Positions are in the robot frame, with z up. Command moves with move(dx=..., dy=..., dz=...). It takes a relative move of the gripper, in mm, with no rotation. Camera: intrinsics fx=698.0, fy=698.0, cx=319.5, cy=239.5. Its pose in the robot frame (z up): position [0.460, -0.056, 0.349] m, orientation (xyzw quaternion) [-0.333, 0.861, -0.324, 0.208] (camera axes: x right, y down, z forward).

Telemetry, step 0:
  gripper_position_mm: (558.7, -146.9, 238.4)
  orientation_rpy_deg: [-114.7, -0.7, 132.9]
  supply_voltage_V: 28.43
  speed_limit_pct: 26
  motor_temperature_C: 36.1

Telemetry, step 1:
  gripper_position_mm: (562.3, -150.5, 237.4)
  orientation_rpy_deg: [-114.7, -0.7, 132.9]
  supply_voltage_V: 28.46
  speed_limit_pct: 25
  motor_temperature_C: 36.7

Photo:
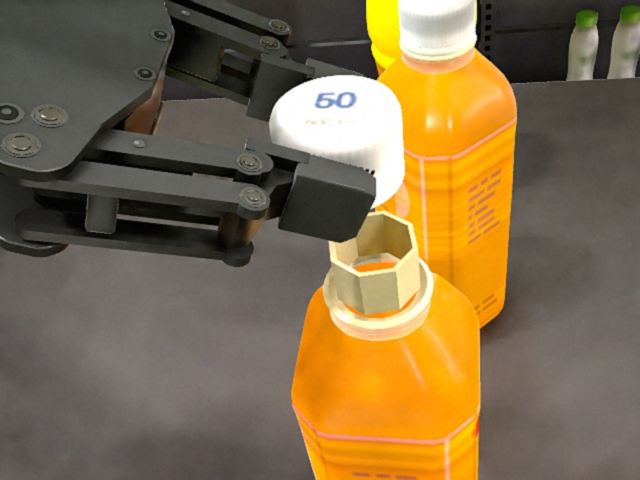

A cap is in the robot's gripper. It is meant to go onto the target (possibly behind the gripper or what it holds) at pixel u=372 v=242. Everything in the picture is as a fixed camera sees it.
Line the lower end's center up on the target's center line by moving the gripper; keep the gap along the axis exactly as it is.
move(dx=-3.9, dy=-3.9, dz=0.0)

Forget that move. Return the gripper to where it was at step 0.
move(dx=-3.6, dy=3.6, dz=1.0)

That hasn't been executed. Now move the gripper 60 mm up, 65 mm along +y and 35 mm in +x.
move(dx=35.0, dy=65.0, dz=60.0)
